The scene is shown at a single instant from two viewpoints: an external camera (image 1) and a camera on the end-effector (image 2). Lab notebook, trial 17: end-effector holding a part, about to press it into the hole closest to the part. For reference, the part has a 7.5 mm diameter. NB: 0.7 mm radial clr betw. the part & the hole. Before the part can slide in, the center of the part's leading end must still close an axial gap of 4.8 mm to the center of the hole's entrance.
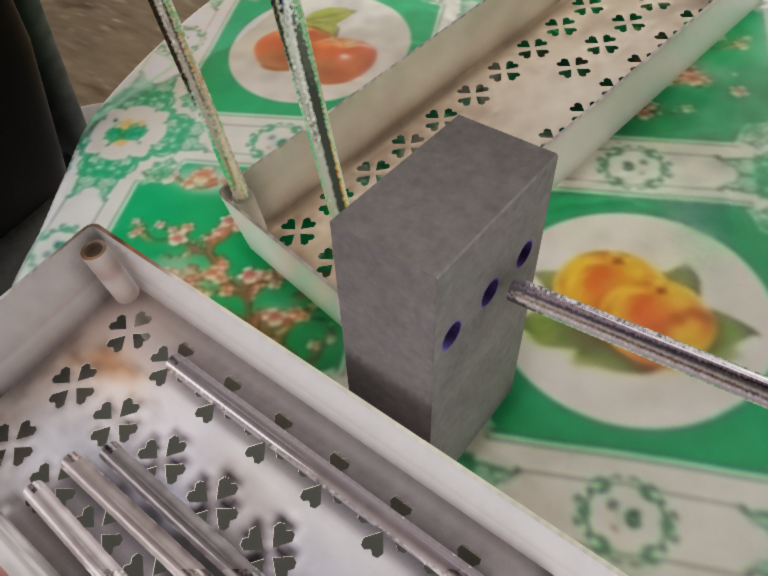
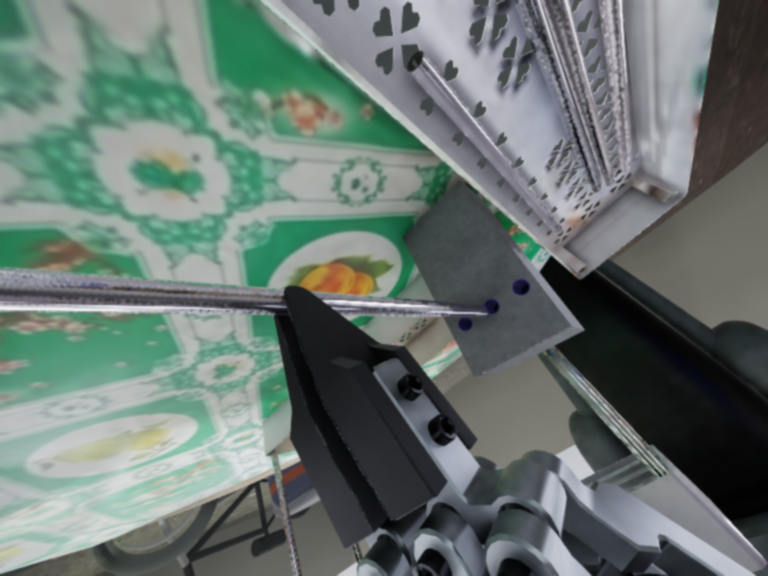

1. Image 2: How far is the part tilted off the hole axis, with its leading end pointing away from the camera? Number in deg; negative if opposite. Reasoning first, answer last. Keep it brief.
If it were straight, the part would be seen about 25° from end-on
It's seen about 26° from end-on
Its tail end leans 26 - 25 = 1° further from the camera, so its leading end points nearer to the camera
=> -1

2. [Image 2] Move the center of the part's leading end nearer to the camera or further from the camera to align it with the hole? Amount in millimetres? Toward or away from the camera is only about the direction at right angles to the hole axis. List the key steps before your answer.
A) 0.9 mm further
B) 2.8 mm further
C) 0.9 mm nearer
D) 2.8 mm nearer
Image 2: leading end at [481, 311], hole at [491, 306]
Image 1: leading end at [512, 288], hole at [489, 292]
Let g be the gap along the axis, d the offset away from image 2's camera, and s the offset downward in image 2
s ≈ 3.9 mm
In image 2 it looks 4.4 mm out along the axis: 0.41 g + 0.91 d - 0.02 s = 4.4
In image 1 it looks 5.3 mm out along the axis: 0.95 g + 0.3 d - 0.02 s = 5.3
Solving: g = 4.8 mm, d = 2.8 mm
=> D

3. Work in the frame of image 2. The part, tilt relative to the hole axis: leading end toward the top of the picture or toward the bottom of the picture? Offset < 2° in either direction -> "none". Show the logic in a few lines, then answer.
Leading end at [481, 311]
50 mm back along its center line: [432, 308]
If it were straight, that would be at [434, 300]
The difference has a component of 8.5 px toward the bottom of the picture
At about 2.12 px/mm, that's 8.5 / 2.12 = 4.0 mm
Its tail end leans asin(4.0 / 50) = 5° that way, so its leading end points toward the top of the picture
=> Up
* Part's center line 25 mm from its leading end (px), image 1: [593, 321]
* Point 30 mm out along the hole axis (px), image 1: [583, 340]
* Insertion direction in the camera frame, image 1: [-0.79, -0.44, 0.43]
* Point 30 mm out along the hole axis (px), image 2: [467, 300]
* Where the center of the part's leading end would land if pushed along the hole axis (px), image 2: [485, 311]
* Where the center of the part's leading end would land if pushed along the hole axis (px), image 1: [498, 281]

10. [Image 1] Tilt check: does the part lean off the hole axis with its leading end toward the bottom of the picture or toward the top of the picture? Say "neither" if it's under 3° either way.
Down
